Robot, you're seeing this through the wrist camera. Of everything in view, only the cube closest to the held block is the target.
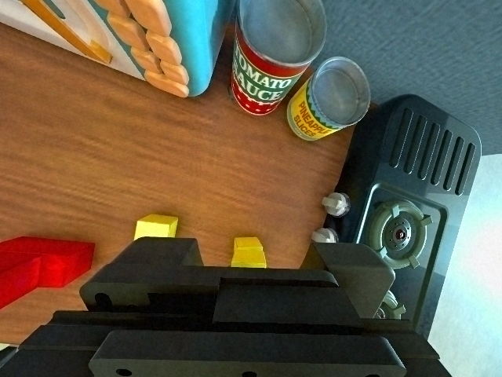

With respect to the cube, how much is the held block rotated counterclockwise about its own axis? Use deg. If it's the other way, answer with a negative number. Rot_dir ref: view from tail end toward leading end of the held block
-1
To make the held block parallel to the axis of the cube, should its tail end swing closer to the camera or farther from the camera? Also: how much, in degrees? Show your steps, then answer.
Leading end at [248, 264]
10 mm back along its center line: [248, 268]
If it were straight, that would be at [250, 269]
The difference has a component of 1.4 px closer to the camera
At about 0.96 px/mm, that's 1.4 / 0.96 = 1.5 mm
Its tail end leans asin(1.5 / 10) = 9° that way, so its leading end points farther from the camera
Answer: Farther, 9 deg
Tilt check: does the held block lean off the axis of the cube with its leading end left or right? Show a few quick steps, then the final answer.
Leading end at [248, 264]
10 mm back along its center line: [248, 268]
If it were straight, that would be at [250, 269]
The difference has a component of 1.6 px left
At about 1.05 px/mm, that's 1.6 / 1.05 = 1.5 mm
Its tail end leans asin(1.5 / 10) = 9° that way, so its leading end points right
Answer: Right
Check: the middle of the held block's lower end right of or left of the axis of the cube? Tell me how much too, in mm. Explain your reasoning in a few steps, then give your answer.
Leading end at [248, 264], cube at [249, 260]
Gap along the axis ≈ 6.0 mm
Pushed straight on, it lands at [247, 261]
Its miss has a component of 2.4 px left
Scale that way ≈ 0.94 px/mm
Offset = 2.4 / 0.94 = 2.6 mm
Answer: Left, 2.6 mm
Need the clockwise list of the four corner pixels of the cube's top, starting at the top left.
[236, 247], [263, 246], [262, 272], [235, 275]
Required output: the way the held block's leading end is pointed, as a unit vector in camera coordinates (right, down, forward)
[-0.01, 0.04, 1.00]
